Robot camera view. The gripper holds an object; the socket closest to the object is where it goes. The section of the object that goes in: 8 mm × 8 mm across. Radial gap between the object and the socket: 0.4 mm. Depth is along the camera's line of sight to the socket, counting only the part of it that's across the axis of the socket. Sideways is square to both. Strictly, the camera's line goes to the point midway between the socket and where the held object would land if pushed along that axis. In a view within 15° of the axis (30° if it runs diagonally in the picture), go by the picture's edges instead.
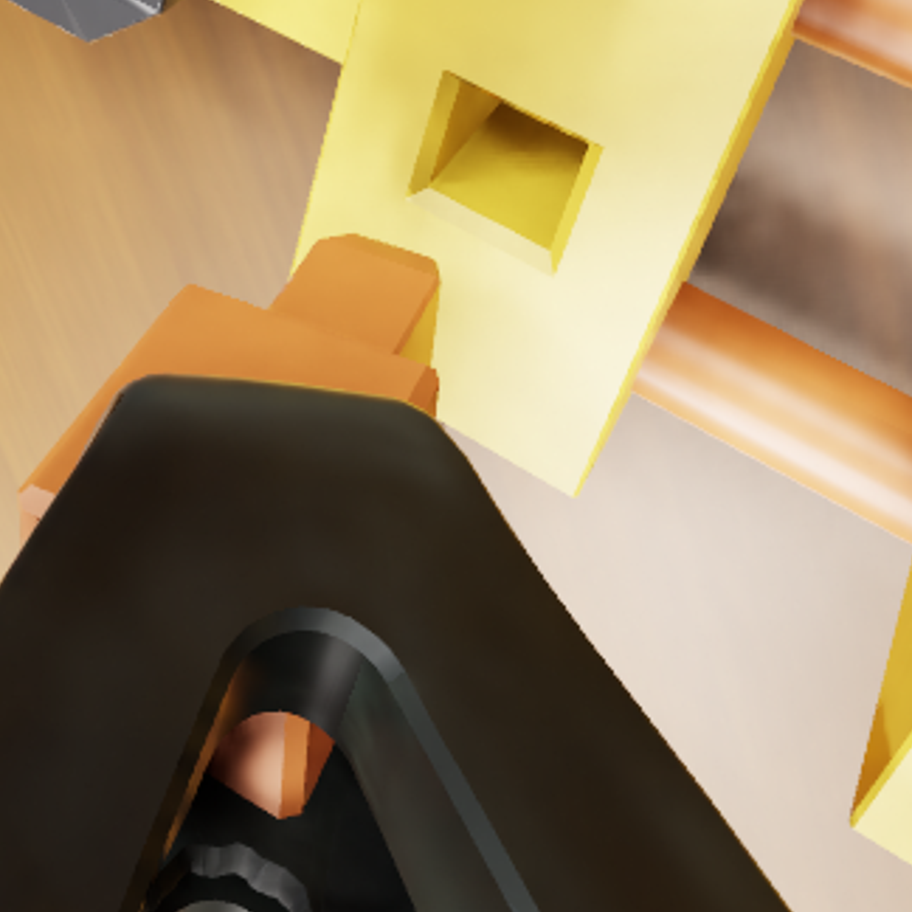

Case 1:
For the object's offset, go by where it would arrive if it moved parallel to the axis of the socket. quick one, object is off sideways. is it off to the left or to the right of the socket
to the left
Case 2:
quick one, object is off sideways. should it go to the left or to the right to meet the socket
to the right
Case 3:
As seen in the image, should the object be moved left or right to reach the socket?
Right
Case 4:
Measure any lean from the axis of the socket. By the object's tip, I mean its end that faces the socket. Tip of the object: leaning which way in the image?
Left
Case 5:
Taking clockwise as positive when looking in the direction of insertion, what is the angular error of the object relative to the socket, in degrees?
-9.0°
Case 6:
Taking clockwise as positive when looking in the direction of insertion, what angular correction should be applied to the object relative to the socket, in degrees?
9.0°
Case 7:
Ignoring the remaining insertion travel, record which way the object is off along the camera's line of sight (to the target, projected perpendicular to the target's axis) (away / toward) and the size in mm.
Away, 7.1 mm
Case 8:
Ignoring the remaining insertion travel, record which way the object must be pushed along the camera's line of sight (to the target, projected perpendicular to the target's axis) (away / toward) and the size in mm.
Toward, 7.1 mm
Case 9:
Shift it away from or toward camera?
Toward
